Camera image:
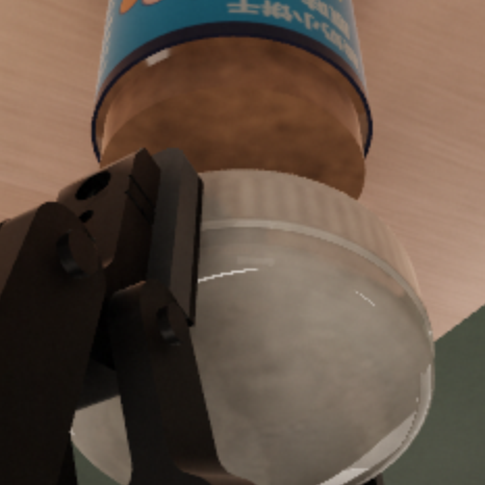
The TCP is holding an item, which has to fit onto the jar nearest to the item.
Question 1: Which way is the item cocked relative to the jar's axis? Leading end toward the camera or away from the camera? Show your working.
If it were straight, the item would be seen about 60° from end-on
It's seen about 44° from end-on
Its tail end leans 60 - 44 = 16° toward the camera, so its leading end points away from the camera
Answer: away

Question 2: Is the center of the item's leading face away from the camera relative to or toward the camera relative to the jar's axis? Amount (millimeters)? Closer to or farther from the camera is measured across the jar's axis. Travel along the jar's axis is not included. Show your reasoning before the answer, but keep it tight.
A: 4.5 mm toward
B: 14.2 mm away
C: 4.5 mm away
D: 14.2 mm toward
Leading end at (239, 315), jar at (231, 184)
Gap along the axis ≈ 37.6 mm
Pushed straight on, it lands at (236, 172)
Its miss has a component of 12.4 px toward the camera
Scale that way ≈ 2.78 px/mm
Offset = 12.4 / 2.78 = 4.5 mm
Answer: A
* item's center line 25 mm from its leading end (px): (241, 415)
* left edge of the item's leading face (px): (65, 317)
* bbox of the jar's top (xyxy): [99, 87, 365, 259]
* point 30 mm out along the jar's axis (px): (232, 294)
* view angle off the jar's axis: 50°
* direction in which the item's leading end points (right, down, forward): [0.02, -0.59, 0.81]
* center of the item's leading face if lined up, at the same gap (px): (233, 326)
